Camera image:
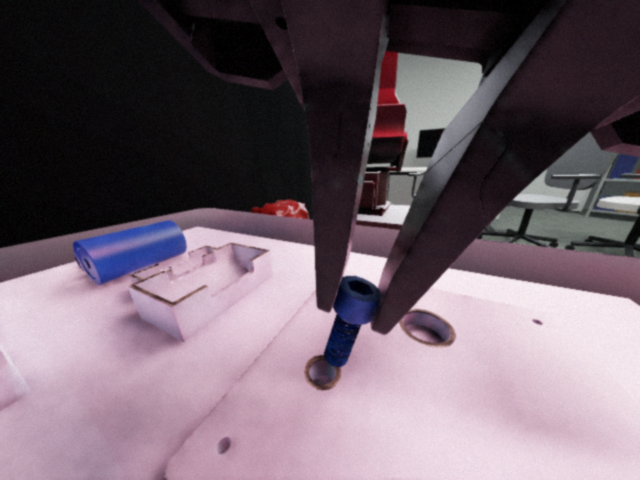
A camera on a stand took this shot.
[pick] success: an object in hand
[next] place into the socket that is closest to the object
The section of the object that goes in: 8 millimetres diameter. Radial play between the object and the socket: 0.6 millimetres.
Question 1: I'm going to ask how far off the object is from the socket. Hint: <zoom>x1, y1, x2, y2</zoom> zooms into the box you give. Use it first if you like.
<zoom>260, 270, 410, 420</zoom>
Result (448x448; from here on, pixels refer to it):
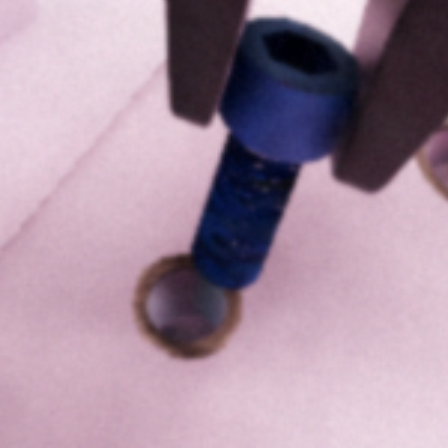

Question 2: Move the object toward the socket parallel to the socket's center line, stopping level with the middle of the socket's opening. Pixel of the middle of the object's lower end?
[225, 305]

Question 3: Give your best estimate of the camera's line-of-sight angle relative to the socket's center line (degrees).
36.2

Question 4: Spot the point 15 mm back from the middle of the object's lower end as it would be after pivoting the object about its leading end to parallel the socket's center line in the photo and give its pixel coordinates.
[225, 152]

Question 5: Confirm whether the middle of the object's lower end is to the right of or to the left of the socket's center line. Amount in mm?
4.4 mm right

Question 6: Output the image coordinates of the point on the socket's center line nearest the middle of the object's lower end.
[185, 255]

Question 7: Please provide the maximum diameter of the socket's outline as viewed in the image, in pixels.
80

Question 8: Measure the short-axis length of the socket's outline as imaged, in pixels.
77

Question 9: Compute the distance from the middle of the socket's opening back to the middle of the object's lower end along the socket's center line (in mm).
7.4

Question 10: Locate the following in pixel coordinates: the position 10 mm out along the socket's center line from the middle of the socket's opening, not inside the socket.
[185, 238]

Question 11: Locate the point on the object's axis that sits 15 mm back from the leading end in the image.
[262, 155]

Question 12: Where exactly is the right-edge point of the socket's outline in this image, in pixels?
[227, 302]

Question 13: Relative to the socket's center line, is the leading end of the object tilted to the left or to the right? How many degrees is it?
14.5 degrees left

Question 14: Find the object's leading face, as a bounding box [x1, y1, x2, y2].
[190, 227, 260, 294]

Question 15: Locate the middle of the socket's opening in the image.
[187, 301]

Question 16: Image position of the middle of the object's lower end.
[225, 259]
